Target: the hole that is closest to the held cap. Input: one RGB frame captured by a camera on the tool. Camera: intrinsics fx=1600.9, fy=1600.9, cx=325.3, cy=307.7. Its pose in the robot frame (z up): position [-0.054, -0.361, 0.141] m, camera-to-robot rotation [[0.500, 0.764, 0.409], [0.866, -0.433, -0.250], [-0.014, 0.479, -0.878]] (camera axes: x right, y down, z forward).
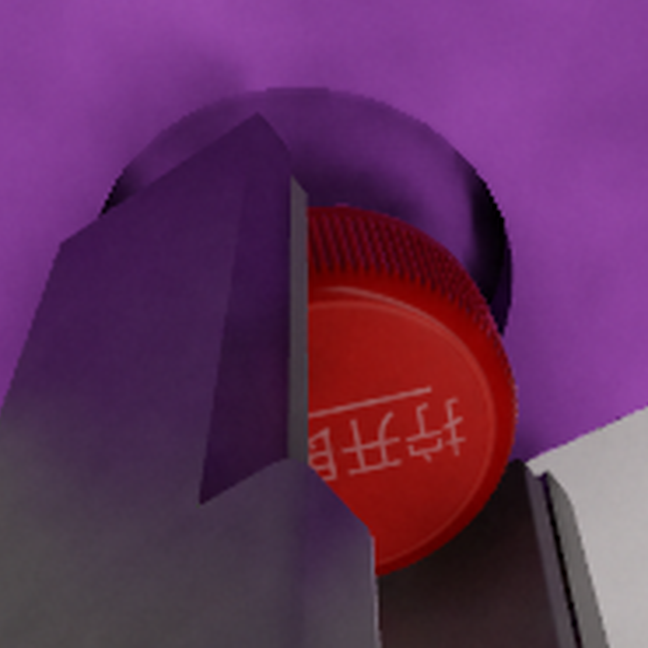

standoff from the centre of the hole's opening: 2.1 mm

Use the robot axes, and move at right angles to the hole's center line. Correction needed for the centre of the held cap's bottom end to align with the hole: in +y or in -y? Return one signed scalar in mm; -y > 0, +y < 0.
-1.9
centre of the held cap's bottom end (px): (318, 364)

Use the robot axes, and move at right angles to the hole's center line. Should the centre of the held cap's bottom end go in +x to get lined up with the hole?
no
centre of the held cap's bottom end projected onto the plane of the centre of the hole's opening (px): (318, 351)
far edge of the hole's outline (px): (293, 462)
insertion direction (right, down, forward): [0.01, -0.48, 0.88]

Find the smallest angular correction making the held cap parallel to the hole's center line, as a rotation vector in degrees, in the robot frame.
[7, -3, 0]

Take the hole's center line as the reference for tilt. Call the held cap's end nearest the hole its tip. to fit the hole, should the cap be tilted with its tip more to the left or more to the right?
right

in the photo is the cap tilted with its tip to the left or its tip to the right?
left

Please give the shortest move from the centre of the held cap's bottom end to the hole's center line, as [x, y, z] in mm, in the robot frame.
[-6.2, 1.9, 0.0]
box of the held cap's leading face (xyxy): [141, 203, 491, 510]

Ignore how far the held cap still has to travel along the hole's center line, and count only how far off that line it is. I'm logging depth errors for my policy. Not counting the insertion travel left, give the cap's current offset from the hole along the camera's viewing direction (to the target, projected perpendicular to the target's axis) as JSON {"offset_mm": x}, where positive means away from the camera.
{"offset_mm": 6.3}
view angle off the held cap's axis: 30 degrees

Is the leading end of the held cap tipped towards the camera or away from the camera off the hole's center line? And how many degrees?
away, 2 degrees
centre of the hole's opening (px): (301, 286)
